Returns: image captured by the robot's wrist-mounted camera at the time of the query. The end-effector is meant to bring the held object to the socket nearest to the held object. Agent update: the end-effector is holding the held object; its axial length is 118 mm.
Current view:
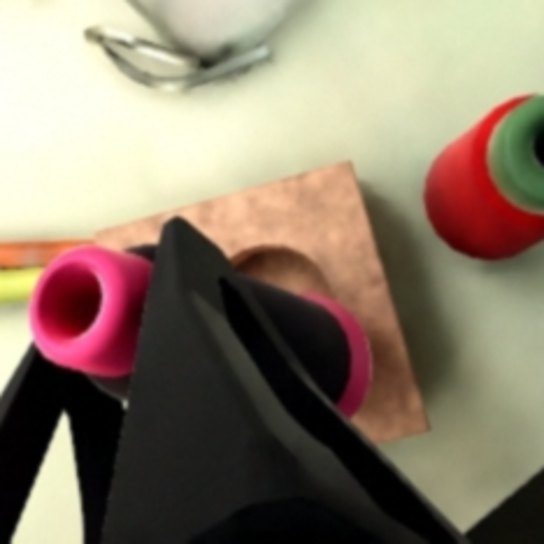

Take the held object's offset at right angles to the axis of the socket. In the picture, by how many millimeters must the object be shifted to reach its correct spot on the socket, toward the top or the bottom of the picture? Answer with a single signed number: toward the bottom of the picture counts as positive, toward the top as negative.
-15.1 mm
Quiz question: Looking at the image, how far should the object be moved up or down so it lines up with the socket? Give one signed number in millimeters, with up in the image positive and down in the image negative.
+15.1 mm
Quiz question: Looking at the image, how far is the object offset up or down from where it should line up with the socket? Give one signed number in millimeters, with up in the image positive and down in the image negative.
-15.1 mm
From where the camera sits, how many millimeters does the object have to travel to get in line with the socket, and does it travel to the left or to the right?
12.7 mm, to the left
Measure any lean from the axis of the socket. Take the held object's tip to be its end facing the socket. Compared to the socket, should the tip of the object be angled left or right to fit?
Left.
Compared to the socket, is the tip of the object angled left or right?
Right.
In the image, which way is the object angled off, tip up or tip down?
Tip down
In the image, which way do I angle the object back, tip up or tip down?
Tip up
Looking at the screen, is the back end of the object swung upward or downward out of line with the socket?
upward
